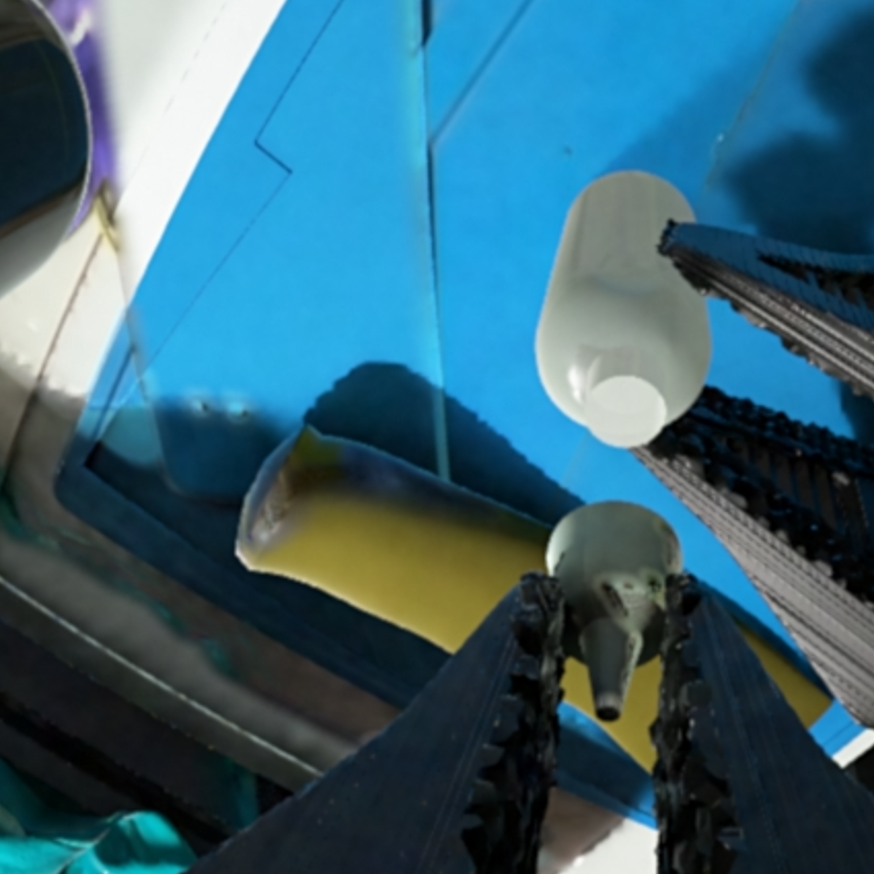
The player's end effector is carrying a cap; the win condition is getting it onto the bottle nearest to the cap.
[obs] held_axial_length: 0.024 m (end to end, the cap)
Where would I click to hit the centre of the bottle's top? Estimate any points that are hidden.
x=625, y=412
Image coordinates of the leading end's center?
x=615, y=553
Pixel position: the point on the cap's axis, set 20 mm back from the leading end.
x=608, y=684
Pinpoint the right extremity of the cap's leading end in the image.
x=683, y=557
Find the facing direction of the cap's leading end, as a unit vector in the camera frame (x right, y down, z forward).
[0.05, -0.45, 0.89]
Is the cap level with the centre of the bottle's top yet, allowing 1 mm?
no
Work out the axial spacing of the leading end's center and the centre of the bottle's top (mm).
26.8 mm
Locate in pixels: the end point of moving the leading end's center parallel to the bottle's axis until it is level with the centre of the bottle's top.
x=622, y=431
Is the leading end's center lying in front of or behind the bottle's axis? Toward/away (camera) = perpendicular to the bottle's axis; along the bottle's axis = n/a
behind
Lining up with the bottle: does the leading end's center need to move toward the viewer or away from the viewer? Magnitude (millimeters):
toward, 2.9 mm
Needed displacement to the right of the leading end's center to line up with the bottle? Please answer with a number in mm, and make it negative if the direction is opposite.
0.3
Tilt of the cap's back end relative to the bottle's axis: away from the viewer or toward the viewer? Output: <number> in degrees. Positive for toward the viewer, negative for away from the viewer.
-0.9
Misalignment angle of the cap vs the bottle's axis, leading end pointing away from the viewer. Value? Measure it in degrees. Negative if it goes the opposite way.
-0.9
